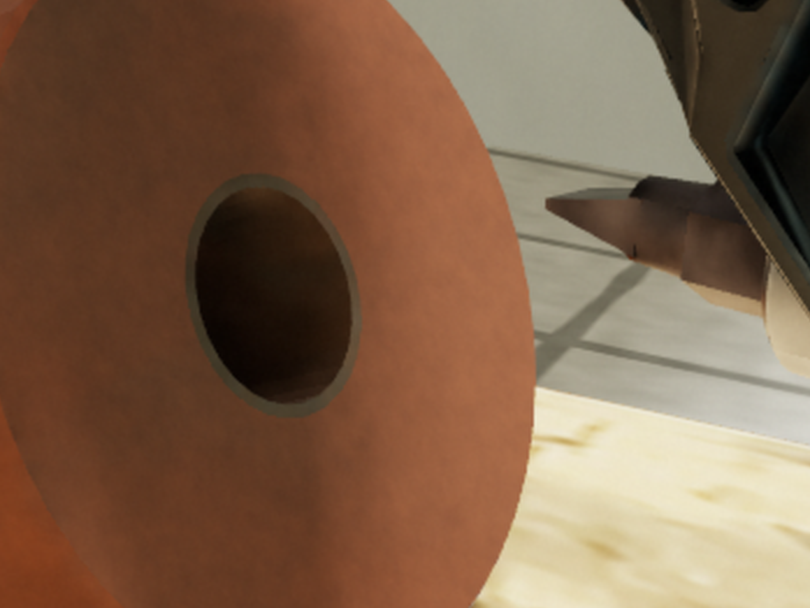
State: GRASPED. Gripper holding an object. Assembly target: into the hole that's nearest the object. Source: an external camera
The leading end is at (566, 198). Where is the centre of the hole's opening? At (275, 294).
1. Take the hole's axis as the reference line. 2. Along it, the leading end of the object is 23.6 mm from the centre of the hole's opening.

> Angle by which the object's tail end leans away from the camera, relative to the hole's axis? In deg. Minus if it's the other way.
1

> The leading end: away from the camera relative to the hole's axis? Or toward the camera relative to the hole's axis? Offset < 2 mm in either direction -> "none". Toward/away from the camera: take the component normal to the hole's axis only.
none

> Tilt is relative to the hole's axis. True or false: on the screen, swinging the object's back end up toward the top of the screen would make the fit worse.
False

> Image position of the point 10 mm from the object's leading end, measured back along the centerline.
(726, 238)

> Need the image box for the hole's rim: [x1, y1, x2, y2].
[195, 186, 351, 404]

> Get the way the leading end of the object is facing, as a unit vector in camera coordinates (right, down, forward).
[-0.65, -0.23, 0.72]

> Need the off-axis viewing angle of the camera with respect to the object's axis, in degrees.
58°

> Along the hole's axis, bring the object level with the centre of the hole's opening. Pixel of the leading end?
(258, 278)
